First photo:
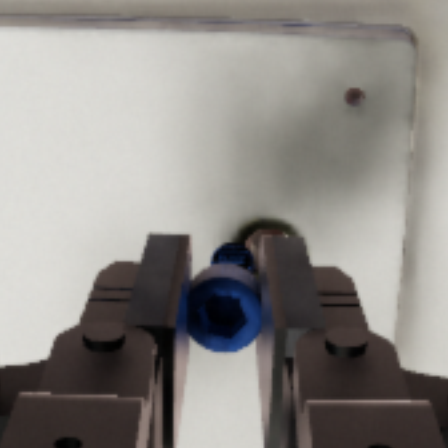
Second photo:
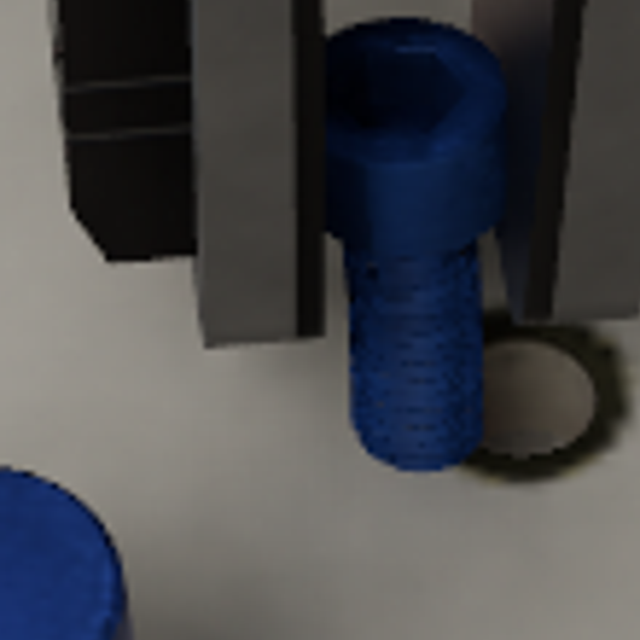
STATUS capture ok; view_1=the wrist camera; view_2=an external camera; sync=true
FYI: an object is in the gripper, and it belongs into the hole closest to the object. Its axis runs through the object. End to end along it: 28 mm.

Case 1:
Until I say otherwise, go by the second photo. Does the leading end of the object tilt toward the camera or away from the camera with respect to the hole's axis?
toward
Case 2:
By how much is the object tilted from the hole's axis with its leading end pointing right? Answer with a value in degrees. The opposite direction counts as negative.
-1
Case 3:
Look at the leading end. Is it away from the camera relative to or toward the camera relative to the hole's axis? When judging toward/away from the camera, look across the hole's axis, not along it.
toward
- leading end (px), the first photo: (233,262)
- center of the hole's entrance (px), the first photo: (269,252)
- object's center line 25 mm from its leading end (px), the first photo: (224,309)
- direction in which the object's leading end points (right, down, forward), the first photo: [0.11, -0.16, 0.98]
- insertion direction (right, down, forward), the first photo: [0.15, -0.27, 0.95]
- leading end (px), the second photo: (417,425)
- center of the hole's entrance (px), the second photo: (520,392)
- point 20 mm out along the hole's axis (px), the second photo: (505,184)
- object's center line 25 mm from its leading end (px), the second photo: (400,123)
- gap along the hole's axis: 0.7 mm
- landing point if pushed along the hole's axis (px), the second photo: (418,432)
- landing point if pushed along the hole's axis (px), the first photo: (233,260)
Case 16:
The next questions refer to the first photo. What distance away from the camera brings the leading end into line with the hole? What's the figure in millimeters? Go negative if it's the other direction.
-2.9
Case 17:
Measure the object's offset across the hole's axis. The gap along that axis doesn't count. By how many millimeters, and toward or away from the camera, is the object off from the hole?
2.9 mm away from the camera.
